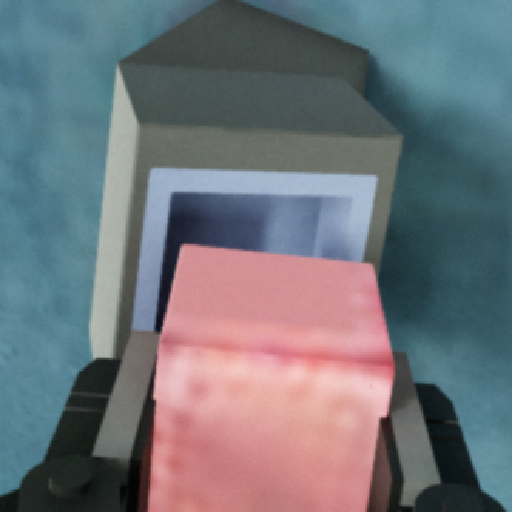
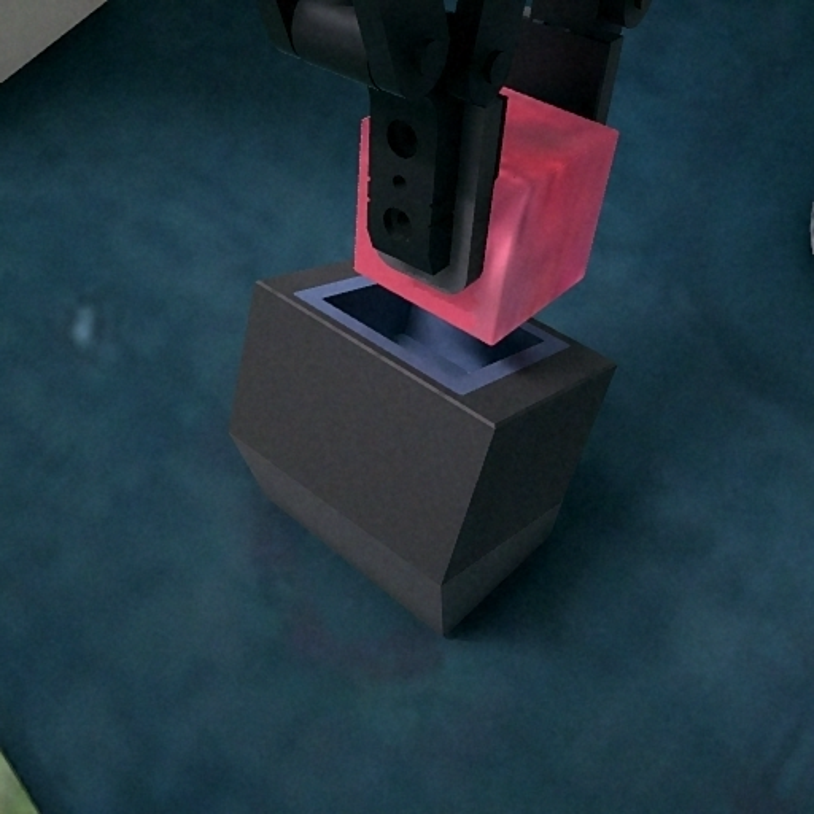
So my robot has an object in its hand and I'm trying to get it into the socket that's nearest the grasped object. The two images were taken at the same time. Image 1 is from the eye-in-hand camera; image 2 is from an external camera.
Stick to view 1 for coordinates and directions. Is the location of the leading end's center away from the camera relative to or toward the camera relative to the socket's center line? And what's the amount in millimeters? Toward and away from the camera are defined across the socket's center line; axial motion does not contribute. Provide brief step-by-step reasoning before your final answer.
View 1: leading end at (266, 343), socket at (251, 283)
View 2: leading end at (470, 274), socket at (435, 320)
Let g be the gap along the axis, d the offset away from view 1's camera, and s the offset to the right in view 1
s ≈ -2.1 mm
In view 1 it looks 10.8 mm out along the axis: 0.53 g + 0.85 d + 0.01 s = 10.8
In view 2 it looks 11.4 mm out along the axis: 0.91 g - 0.01 d + 0.41 s = 11.4
Solving: g = 13.5 mm, d = 4.3 mm
Answer: away, 4.3 mm
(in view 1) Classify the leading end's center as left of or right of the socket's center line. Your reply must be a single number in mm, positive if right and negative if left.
-2.1
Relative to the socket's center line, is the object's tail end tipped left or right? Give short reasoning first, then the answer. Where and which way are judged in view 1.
Leading end at (266, 343)
30 mm back along its center line: (263, 447)
If it were straight, that would be at (312, 448)
The difference has a component of 43.9 px left
At about 6.64 px/mm, that's 43.9 / 6.64 = 6.6 mm
Its tail end leans asin(6.6 / 30) = 13° that way, so its leading end points right
Answer: left
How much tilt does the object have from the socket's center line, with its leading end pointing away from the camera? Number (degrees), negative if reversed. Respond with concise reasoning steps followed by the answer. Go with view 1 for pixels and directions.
Leading end at (266, 343)
30 mm back along its center line: (263, 447)
If it were straight, that would be at (312, 448)
The difference has a component of 18.9 px toward the camera
At about 5.23 px/mm, that's 18.9 / 5.23 = 3.6 mm
Its tail end leans asin(3.6 / 30) = 7° that way, so its leading end points away from the camera
Answer: 7
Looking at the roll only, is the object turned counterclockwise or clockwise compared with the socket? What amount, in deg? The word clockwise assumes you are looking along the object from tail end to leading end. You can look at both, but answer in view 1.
counterclockwise, 1 degree
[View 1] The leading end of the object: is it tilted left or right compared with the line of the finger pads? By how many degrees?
0 degrees
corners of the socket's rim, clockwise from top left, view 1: (171, 191), (353, 196), (324, 366), (149, 371)
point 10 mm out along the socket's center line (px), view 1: (263, 309)
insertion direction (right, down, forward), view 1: [-0.28, -0.27, 0.92]
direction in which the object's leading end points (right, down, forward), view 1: [-0.03, -0.25, 0.97]
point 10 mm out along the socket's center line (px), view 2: (447, 279)
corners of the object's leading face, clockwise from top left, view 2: (352, 271), (452, 213), (584, 277), (491, 347)
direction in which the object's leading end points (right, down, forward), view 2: [-0.08, 0.74, 0.66]
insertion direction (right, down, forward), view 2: [-0.24, 0.84, 0.49]
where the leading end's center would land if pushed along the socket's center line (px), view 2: (453, 329)
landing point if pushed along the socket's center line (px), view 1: (250, 306)
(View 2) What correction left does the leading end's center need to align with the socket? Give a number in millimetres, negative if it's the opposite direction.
4.4
